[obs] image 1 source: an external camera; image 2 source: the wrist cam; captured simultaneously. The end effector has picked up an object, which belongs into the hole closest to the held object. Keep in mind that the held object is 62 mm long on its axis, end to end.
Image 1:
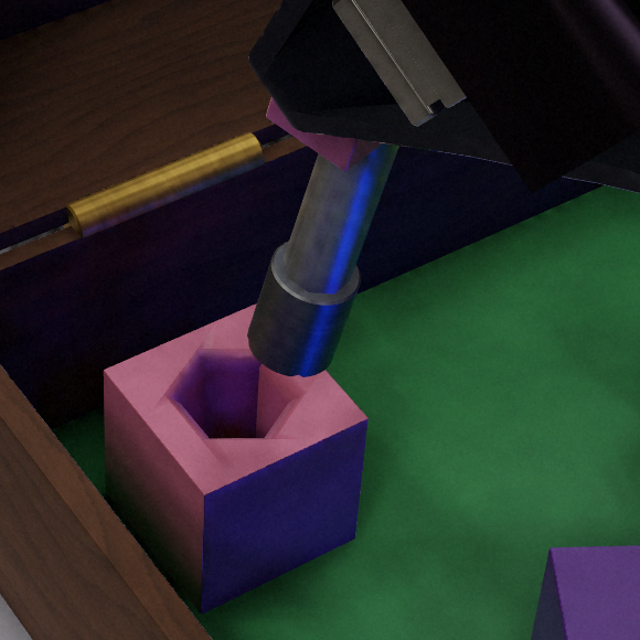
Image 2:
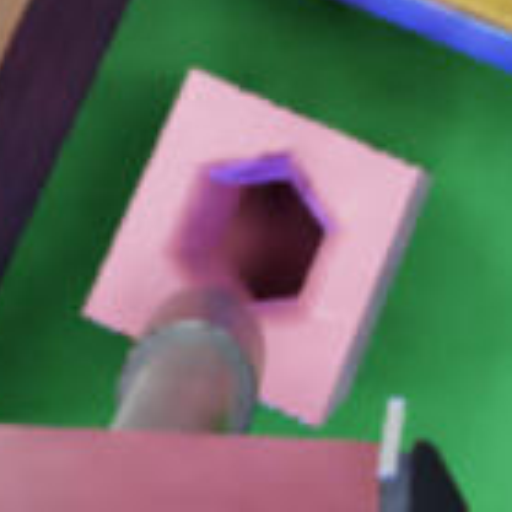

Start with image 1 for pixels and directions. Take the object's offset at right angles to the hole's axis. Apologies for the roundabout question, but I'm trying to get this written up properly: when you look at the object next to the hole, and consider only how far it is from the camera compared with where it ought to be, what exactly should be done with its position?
Move it farther from the camera
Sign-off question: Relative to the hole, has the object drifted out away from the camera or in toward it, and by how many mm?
In toward the camera, 6 mm
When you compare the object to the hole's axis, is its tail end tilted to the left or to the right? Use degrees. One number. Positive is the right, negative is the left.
10.7
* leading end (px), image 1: (290, 345)
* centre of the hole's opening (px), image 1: (235, 393)
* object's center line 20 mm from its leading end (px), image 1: (328, 235)
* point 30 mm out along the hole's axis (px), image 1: (242, 231)
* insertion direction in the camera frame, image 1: [-0.05, 0.68, 0.73]
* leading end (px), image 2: (202, 352)
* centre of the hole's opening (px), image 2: (252, 241)
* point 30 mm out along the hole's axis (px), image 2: (196, 247)
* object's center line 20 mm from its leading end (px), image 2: (178, 416)
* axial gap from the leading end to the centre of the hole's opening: 16 mm
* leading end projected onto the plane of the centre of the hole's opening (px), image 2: (232, 339)
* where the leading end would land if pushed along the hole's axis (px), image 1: (284, 430)
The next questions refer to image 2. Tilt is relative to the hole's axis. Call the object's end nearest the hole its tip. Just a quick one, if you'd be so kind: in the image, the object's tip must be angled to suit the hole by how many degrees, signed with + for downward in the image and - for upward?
+9.2°
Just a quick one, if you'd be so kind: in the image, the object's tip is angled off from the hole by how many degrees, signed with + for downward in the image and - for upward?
-9.2°
